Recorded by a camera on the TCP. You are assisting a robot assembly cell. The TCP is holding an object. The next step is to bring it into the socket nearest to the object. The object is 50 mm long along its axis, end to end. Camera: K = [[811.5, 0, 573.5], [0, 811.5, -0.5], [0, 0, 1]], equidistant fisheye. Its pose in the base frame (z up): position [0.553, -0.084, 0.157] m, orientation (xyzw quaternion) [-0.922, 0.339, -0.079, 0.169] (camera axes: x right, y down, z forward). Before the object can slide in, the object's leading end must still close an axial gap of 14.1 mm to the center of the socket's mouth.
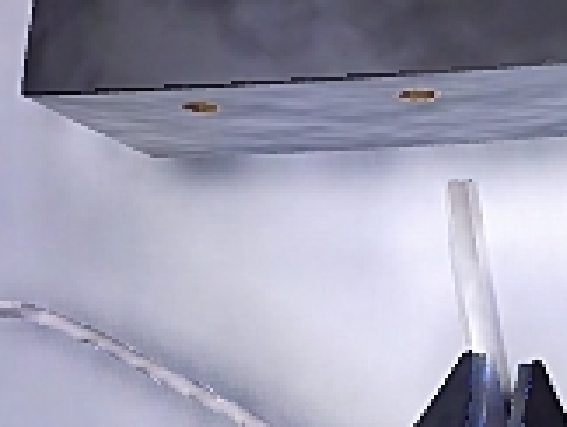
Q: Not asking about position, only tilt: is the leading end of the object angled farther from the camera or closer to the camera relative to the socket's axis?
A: farther
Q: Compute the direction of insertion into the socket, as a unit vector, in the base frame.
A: [0.58, 0.81, 0.00]
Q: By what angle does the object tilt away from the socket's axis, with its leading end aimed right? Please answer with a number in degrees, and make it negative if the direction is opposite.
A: -5
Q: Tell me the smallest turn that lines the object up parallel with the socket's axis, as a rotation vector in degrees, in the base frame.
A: [7, -5, -6]
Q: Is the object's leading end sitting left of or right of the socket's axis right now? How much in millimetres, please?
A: right, 5.5 mm
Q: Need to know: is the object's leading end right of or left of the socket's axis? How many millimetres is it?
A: right, 5.5 mm
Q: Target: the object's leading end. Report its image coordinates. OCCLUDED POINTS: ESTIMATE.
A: (458, 184)
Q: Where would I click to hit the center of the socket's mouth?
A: (417, 95)
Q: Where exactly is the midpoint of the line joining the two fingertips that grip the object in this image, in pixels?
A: (493, 369)
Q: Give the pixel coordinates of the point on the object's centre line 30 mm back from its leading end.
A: (492, 388)
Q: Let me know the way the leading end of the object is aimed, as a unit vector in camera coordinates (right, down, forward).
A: [-0.19, -0.85, 0.50]
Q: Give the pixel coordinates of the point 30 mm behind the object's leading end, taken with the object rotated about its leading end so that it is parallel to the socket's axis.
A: (473, 389)
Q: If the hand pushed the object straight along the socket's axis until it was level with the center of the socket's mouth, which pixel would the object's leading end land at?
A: (453, 91)
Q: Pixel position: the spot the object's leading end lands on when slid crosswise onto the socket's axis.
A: (421, 187)
